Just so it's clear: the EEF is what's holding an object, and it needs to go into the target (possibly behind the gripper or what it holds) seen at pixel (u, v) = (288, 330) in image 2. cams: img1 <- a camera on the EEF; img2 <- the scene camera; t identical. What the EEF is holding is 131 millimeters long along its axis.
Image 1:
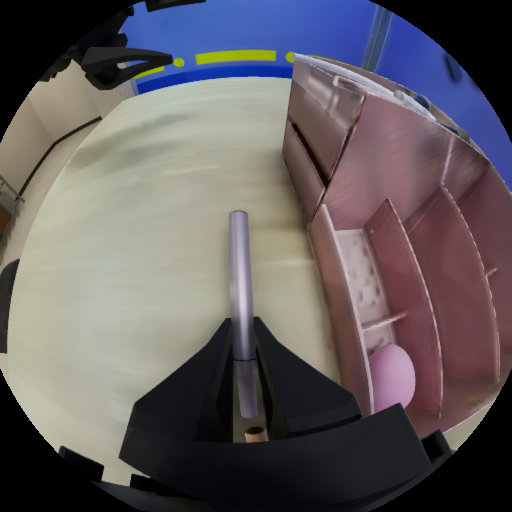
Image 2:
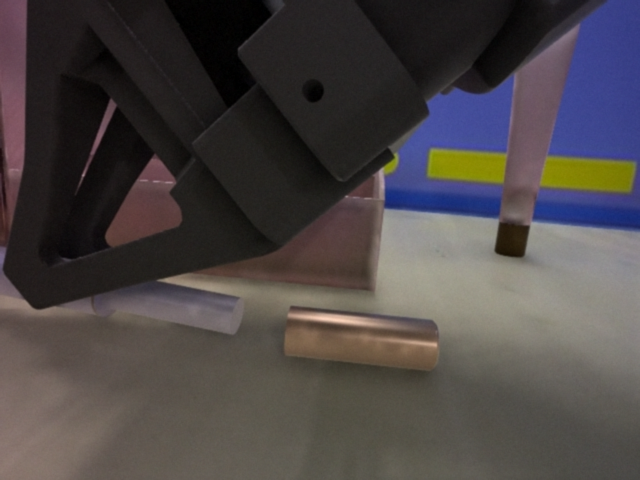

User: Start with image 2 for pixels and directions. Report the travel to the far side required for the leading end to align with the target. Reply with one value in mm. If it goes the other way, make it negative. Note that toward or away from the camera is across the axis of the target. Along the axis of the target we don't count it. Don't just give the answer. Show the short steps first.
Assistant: Image 2: leading end at (237, 315), target at (288, 330)
Image 1: leading end at (249, 414), target at (255, 430)
Let g be the gap along the axis, d the offset away from image 2's camera, and s the offset downward in image 2
s ≈ -2.3 mm
In image 2 it looks 14.1 mm out along the axis: 0.99 g - 0.12 d = 14.1
In image 1 it looks -1.9 mm across the axis (right is positive): 0.93 d - 0.36 s = -1.9
Solving: g = 13.9 mm, d = -2.9 mm
Answer: 2.9
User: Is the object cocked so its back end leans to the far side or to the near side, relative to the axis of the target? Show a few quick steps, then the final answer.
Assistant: Leading end at (237, 315)
30 mm back along its center line: (134, 295)
If it were straight, that would be at (129, 304)
The difference has a component of 2.1 px to the far side
At about 1.87 px/mm, that's 2.1 / 1.87 = 1.1 mm
Its back end leans asin(1.1 / 30) = 2° that way, so its leading end points to the near side
Answer: far side
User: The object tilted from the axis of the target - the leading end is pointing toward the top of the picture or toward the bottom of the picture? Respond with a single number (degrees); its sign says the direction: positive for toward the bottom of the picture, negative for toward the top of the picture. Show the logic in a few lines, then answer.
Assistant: Leading end at (237, 315)
30 mm back along its center line: (134, 295)
If it were straight, that would be at (129, 304)
The difference has a component of 10.0 px toward the top of the picture
At about 3.72 px/mm, that's 10.0 / 3.72 = 2.7 mm
Its back end leans asin(2.7 / 30) = 5° that way, so its leading end points toward the bottom of the picture
Answer: 5
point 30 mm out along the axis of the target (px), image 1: (248, 389)
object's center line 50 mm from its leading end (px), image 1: (243, 337)
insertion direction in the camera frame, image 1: [0.14, 0.91, -0.40]
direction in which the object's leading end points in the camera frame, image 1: [0.07, 0.94, -0.34]
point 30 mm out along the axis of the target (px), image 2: (181, 318)
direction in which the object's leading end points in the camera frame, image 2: [0.98, 0.17, -0.12]
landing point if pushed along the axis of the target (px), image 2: (288, 321)
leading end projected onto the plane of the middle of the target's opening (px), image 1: (252, 432)
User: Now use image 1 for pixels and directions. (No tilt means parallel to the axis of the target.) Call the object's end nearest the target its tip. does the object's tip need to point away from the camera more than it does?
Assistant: no
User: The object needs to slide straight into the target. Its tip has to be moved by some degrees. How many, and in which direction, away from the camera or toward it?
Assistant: 4 degrees, toward the camera.
